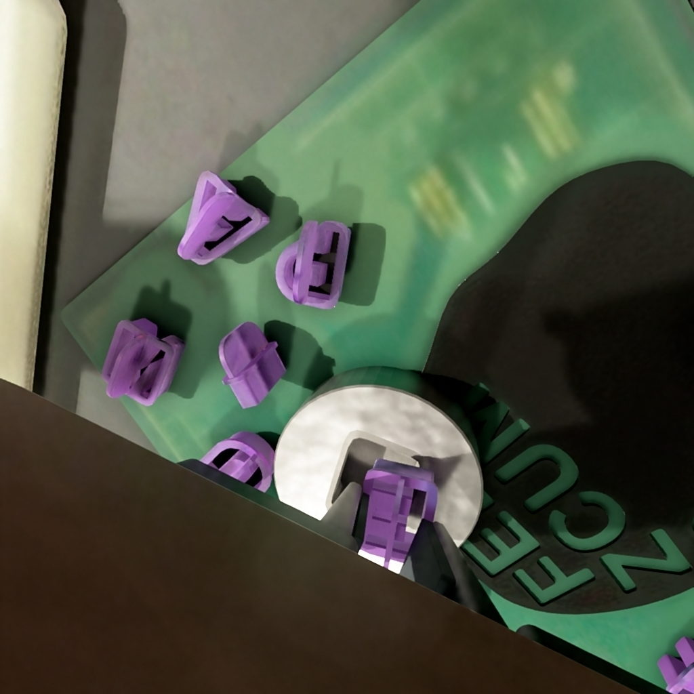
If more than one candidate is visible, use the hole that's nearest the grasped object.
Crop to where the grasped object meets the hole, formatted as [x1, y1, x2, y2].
[280, 350, 560, 630]
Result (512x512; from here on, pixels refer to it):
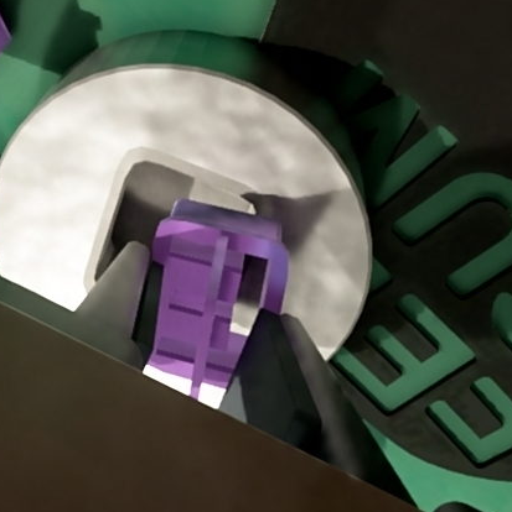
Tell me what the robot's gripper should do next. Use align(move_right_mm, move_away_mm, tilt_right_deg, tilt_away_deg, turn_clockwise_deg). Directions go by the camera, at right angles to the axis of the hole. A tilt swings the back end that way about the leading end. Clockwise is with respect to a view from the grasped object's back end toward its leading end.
align(-8.9, 0.2, 1, 4, 11)
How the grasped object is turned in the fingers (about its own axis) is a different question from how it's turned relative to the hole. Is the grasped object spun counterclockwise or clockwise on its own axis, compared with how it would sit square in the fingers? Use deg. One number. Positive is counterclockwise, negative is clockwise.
13.7
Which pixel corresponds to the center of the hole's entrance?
(170, 247)
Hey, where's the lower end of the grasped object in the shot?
(217, 271)
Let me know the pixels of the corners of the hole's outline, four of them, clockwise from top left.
(133, 153), (263, 204), (205, 337), (85, 287)
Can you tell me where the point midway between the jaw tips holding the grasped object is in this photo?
(186, 347)
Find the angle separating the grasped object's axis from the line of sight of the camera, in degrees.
29.7°
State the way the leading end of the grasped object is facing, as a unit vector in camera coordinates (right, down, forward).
[0.21, -0.18, 0.96]
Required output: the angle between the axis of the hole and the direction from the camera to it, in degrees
33.3°
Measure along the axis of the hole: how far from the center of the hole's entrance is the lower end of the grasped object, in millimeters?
3.5 mm
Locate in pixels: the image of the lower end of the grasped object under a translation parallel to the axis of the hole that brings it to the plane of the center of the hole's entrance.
(219, 259)
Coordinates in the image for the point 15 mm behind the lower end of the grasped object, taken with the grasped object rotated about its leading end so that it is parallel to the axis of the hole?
(208, 326)
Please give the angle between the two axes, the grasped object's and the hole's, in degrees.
4.4°
